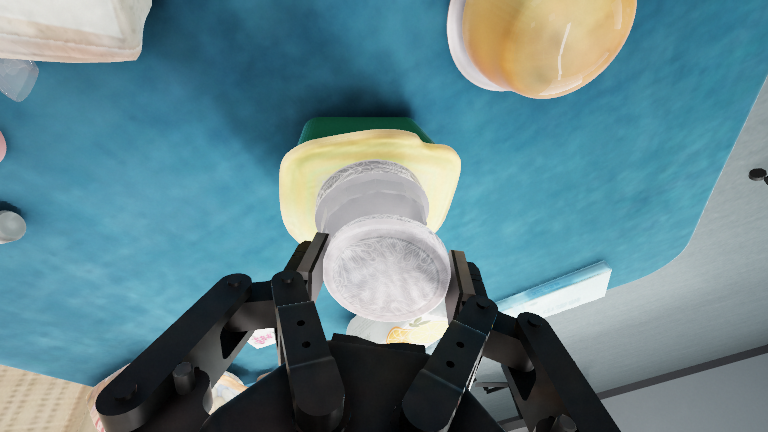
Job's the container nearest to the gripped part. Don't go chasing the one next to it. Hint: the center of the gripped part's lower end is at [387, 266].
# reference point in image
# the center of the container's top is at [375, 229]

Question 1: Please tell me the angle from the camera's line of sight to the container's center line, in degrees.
49 degrees

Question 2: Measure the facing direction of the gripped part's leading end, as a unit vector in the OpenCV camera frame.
[0.08, -0.54, 0.84]

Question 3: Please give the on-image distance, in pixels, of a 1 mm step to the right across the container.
1.9

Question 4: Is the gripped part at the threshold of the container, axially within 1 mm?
No

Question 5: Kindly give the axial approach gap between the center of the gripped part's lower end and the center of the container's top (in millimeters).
19 mm

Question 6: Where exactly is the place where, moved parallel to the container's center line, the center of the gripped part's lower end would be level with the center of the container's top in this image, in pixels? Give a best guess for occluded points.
[381, 238]

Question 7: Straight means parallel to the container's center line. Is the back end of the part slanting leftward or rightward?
It slants leftward.

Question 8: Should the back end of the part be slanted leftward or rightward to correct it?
It should be slanted rightward.

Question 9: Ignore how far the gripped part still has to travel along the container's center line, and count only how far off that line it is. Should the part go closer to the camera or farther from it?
Closer

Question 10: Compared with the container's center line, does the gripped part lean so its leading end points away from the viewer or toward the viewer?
Away

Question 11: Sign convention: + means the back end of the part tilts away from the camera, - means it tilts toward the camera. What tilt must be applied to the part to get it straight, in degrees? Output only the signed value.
+15

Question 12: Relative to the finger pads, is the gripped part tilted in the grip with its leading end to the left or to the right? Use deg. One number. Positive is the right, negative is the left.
0

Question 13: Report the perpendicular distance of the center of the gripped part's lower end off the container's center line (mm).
8 mm

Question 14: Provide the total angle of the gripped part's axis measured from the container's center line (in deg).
19 degrees
